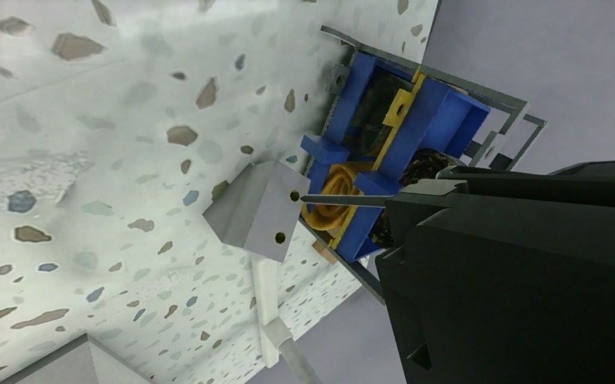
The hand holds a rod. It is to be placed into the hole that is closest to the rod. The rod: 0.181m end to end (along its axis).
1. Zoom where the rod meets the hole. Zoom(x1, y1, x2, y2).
zoom(240, 140, 340, 240)
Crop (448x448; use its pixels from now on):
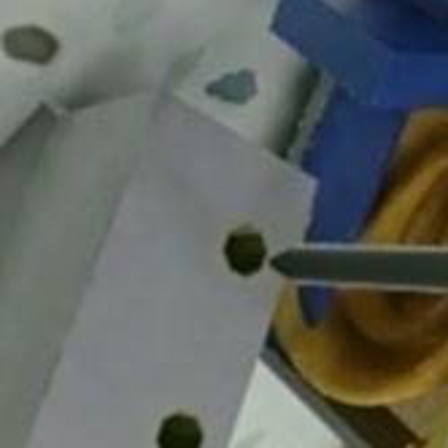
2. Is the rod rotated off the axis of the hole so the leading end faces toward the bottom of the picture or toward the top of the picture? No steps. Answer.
Up
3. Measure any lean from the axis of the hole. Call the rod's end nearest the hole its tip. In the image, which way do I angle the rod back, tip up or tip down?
Tip down
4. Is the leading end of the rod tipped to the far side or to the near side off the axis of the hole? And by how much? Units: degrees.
Near side, 1 deg
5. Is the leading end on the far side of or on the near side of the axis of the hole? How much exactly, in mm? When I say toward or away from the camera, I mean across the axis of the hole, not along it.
Near side, 3.3 mm
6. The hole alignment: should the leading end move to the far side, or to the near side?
Far side
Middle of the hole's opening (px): (245, 250)
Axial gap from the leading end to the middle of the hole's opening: 12.6 mm
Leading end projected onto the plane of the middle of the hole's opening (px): (231, 265)
